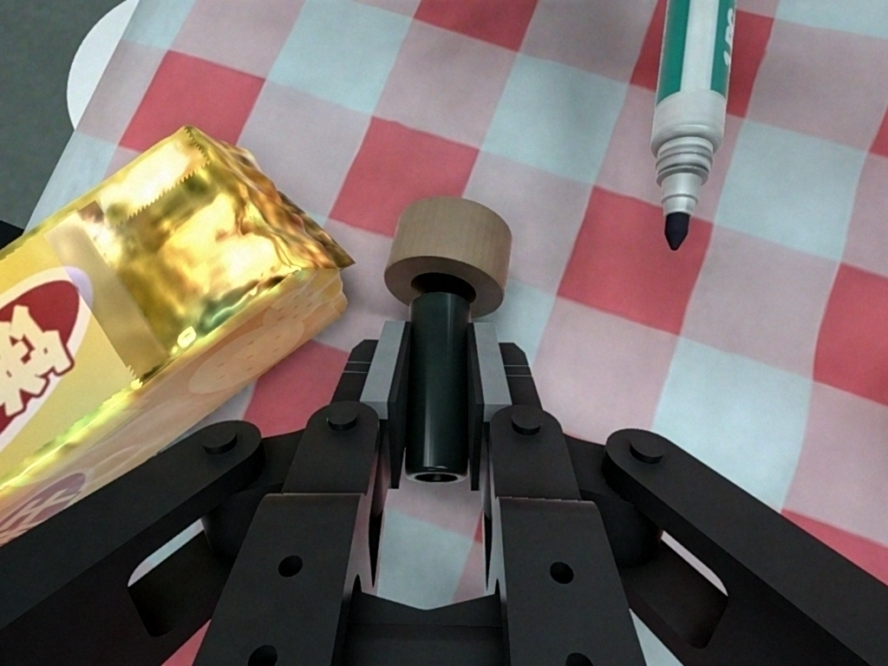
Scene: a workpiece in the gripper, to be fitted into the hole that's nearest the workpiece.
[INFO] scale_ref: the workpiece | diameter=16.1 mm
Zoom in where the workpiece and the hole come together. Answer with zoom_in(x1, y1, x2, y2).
zoom_in(320, 160, 660, 500)
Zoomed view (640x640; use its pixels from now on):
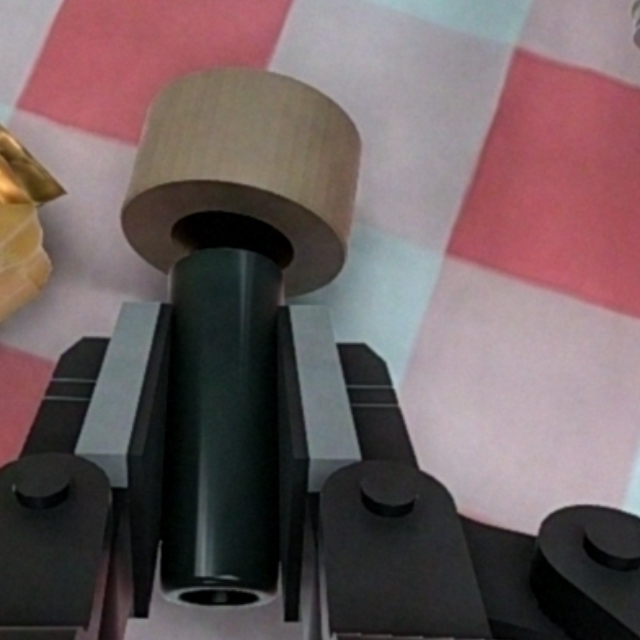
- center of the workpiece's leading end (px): (226, 277)
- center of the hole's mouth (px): (231, 245)
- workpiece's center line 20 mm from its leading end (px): (223, 409)
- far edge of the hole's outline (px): (226, 274)
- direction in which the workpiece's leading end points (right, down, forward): [0.02, -0.88, 0.48]
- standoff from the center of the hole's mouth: 5 mm
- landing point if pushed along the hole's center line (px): (232, 246)
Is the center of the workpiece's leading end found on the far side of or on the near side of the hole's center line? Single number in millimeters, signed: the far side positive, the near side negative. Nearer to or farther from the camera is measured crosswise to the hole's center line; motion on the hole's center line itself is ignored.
0
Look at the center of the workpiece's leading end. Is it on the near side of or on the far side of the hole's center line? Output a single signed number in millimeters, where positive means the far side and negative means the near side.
0
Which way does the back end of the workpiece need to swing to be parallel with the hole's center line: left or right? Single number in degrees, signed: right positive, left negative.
-8.8
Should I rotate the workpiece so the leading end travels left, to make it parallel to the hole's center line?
no
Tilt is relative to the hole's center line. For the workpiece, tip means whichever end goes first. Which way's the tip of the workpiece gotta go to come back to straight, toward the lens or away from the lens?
Toward
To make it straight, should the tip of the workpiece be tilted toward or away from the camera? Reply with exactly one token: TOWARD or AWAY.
TOWARD
